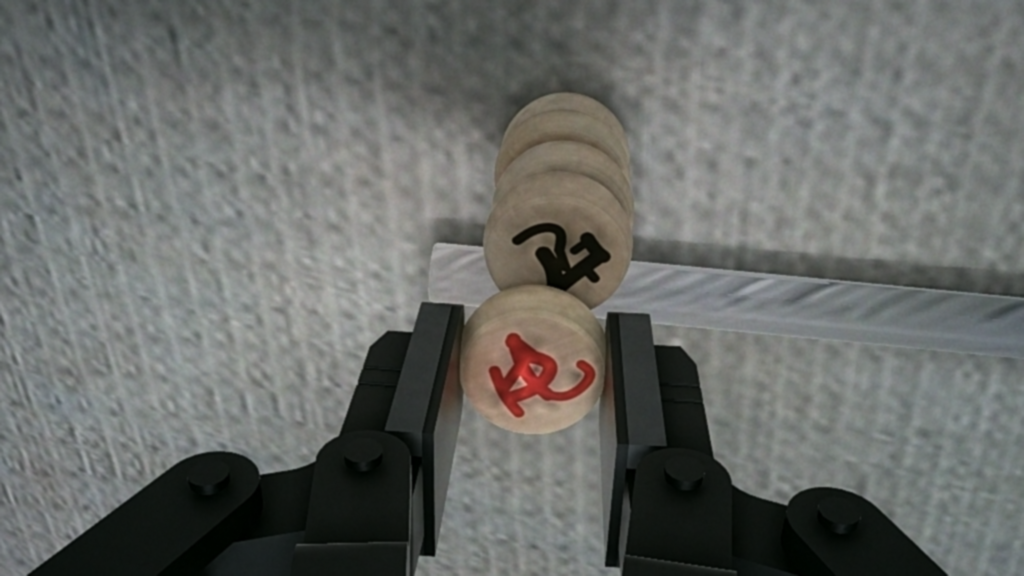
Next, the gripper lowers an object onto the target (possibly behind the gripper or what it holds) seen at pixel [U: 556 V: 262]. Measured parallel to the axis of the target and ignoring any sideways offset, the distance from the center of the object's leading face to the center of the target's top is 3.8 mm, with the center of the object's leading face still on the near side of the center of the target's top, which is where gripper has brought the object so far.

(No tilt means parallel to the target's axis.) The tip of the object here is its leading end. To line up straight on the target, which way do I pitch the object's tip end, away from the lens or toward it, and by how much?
Toward the lens, 5.3°
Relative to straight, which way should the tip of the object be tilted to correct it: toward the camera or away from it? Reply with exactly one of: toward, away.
toward
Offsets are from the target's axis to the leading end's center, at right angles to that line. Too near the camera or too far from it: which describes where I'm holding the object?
Too far from it.
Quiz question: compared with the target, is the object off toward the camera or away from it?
Away from it
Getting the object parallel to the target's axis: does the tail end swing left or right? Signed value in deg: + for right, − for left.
-0.4
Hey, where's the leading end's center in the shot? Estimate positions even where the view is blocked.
(534, 342)
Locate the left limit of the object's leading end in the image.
(464, 337)
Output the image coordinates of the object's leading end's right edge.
(603, 347)
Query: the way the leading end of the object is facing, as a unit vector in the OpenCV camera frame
[0.06, -0.47, 0.88]
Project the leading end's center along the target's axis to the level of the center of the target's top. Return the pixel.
(535, 329)
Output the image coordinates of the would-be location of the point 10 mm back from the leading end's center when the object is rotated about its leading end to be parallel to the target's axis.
(531, 378)
